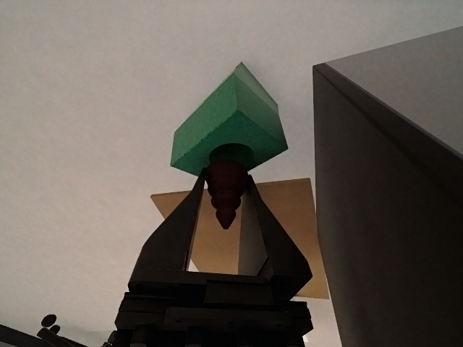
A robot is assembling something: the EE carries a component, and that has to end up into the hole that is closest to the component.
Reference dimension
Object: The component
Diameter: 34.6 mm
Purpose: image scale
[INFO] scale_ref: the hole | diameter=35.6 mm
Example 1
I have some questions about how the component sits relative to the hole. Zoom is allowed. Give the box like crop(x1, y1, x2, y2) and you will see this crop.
crop(170, 120, 320, 270)
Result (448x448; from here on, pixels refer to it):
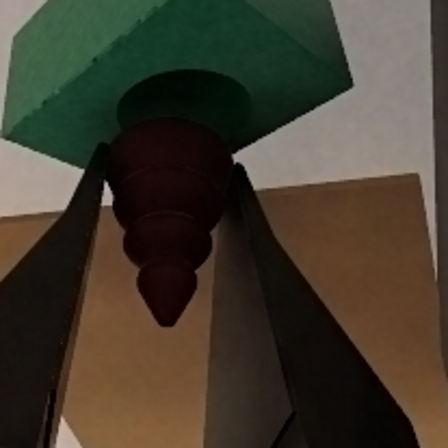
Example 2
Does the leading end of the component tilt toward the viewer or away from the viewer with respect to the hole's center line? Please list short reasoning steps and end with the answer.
If it were straight, the component would be seen about 58° from end-on
It's seen about 45° from end-on
Its back end leans 58 - 45 = 13° toward the viewer, so its leading end points away from the viewer
Final answer: Away
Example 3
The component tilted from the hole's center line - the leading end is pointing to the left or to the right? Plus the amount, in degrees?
Right, 3 deg
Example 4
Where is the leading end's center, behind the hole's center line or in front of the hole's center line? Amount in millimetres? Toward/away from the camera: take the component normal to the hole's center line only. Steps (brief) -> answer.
Leading end at (168, 151), hole at (184, 114)
Gap along the axis ≈ 4.4 mm
Pushed straight in, it lands at (168, 138)
Its miss has a component of 23.0 px away from the viewer
Scale that way ≈ 2.12 px/mm
Offset = 23.0 / 2.12 = 10.8 mm
Final answer: Behind, 10.8 mm
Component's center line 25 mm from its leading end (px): (167, 224)
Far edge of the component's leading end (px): (171, 187)
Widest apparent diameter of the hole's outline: 136 px
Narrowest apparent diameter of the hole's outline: 81 px
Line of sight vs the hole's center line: 54 deg
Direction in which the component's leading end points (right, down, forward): [-0.01, -0.72, 0.70]
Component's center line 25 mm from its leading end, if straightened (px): (174, 235)
